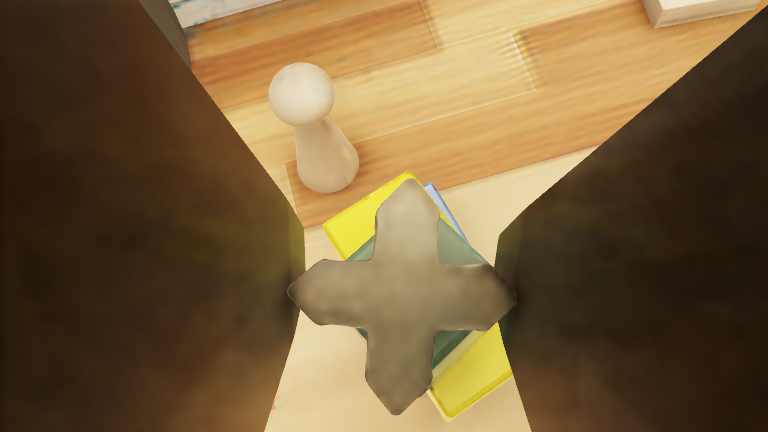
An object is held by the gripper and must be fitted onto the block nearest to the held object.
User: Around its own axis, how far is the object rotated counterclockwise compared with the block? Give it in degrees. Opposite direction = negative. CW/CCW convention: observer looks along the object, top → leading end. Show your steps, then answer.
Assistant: Across its leading end, its midline runs from (345, 337) to (446, 244)
Matched to the block, that would run from (346, 337) to (445, 243)
So it's rolled about 1° clockwise
Final answer: -1
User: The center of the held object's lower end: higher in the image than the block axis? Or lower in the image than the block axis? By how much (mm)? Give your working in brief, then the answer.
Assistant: Leading end at (396, 290), block at (414, 285)
Gap along the axis ≈ 12.6 mm
Pushed straight on, it lands at (399, 305)
Its miss has a component of 19.3 px down in the image
Scale that way ≈ 4.83 px/mm
Offset = 19.3 / 4.83 = 4.0 mm
Final answer: lower, 4.0 mm
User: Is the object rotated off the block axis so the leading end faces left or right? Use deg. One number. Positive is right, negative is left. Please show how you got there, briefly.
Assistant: Leading end at (396, 290)
20 mm back along its center line: (401, 293)
If it were straight, that would be at (388, 258)
The difference has a component of 12.2 px right
At about 6.62 px/mm, that's 12.2 / 6.62 = 1.8 mm
Its top leans asin(1.8 / 20) = 5° that way, so its leading end points left
Final answer: -5
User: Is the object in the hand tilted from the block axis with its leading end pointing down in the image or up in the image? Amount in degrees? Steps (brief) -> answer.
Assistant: Leading end at (396, 290)
20 mm back along its center line: (401, 293)
If it were straight, that would be at (388, 258)
The difference has a component of 33.5 px down in the image
At about 6.43 px/mm, that's 33.5 / 6.43 = 5.2 mm
Its top leans asin(5.2 / 20) = 15° that way, so its leading end points up in the image
Final answer: up, 15°
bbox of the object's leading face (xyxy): [301, 196, 490, 386]
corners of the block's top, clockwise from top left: (315, 284), (417, 192), (516, 286), (411, 390)
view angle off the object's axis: 3°
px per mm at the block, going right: 4.9
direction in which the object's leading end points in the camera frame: [-0.02, 0.10, 0.99]
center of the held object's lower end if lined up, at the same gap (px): (412, 268)
